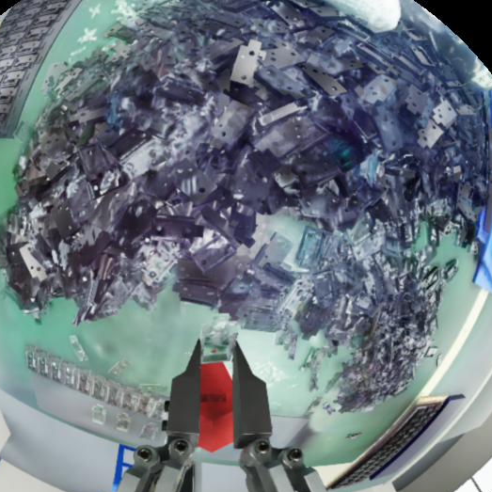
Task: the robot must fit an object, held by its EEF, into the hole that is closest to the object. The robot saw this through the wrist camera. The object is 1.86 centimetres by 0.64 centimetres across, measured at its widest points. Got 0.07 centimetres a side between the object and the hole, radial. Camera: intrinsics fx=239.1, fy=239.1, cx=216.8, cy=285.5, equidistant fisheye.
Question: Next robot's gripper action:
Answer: Tilt the object's tail end 5° left and 21° farther from the camera, pivoting on its leading end. Turn it 9° clockwise, as seen from its tail end. Shift the object 1 mm left and 3 mm closer to the camera. Then guide it straight in.

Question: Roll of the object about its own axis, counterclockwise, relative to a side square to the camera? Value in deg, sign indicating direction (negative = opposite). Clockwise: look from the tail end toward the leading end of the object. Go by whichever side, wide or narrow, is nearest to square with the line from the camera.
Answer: 18

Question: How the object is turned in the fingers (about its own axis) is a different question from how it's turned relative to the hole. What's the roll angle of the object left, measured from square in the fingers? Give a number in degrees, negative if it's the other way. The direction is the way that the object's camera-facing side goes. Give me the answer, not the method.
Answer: -10

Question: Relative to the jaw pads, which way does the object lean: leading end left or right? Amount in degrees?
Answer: 0°
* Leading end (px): (214, 358)
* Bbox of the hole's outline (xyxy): [196, 393, 227, 402]
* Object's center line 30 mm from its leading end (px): (219, 328)
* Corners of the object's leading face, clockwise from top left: (198, 354), (228, 352), (230, 361), (199, 364)
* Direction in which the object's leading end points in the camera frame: [-0.11, 0.74, 0.67]
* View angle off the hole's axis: 43°
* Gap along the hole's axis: 33 mm
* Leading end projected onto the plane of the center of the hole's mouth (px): (213, 394)
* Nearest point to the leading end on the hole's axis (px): (212, 361)
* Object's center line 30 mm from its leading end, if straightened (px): (215, 314)
